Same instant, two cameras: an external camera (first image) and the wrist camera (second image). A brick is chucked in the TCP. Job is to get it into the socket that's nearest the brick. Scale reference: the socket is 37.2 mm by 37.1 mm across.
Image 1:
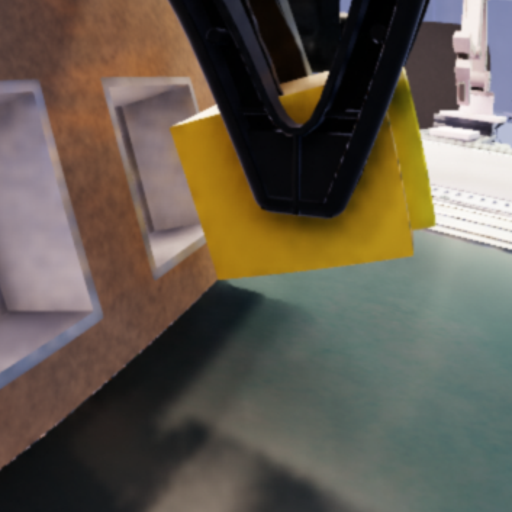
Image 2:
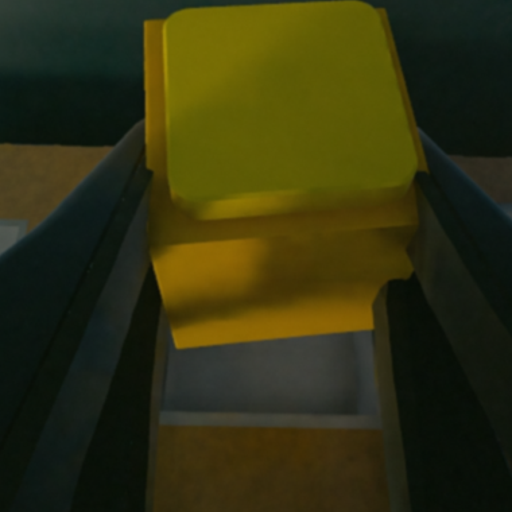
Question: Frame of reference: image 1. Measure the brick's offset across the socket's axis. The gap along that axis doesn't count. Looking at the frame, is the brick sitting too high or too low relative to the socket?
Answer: Too low
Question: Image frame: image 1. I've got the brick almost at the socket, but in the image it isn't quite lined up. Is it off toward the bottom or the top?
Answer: bottom
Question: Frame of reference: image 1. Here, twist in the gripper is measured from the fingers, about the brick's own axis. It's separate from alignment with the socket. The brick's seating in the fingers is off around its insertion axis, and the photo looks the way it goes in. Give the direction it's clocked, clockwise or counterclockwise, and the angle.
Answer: counterclockwise, 7°
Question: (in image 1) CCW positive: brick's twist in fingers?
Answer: +7°
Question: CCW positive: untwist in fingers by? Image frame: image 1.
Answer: -7°
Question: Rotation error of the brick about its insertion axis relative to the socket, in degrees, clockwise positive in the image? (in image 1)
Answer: -7
